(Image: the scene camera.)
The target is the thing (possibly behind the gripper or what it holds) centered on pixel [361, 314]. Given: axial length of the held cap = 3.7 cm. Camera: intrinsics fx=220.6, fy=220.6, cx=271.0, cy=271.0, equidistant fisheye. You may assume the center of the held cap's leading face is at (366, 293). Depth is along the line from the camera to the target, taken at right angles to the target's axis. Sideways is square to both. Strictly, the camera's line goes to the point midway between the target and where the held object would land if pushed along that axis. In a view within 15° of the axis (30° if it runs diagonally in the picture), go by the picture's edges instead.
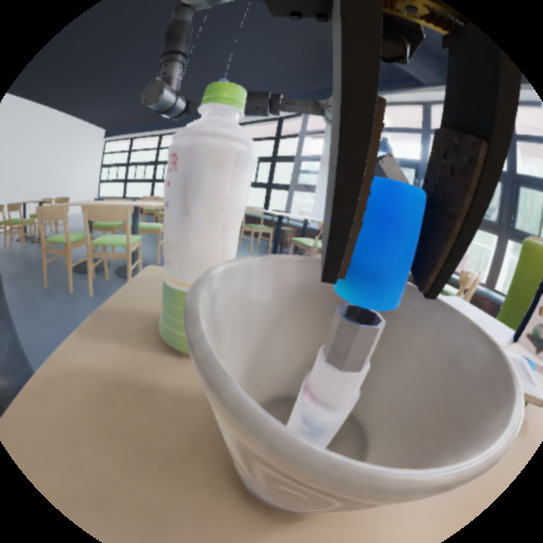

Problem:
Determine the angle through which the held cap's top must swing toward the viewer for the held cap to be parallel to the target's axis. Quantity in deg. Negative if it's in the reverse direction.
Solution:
-4
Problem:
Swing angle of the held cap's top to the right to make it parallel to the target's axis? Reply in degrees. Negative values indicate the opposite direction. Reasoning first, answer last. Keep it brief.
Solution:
Bottom at (366, 293)
30 mm back along its center line: (386, 206)
If it were straight, that would be at (388, 206)
The difference has a component of 1.7 px to the left
At about 3.08 px/mm, that's 1.7 / 3.08 = 0.6 mm
Its top leans asin(0.6 / 30) = 1° that way, so its bottom points to the right
Answer: 1
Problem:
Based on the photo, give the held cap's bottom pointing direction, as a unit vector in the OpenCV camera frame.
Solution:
[-0.11, 0.93, 0.35]
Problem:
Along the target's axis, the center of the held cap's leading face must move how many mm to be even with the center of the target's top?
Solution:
7.9 mm
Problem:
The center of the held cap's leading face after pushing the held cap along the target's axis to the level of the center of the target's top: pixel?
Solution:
(360, 314)
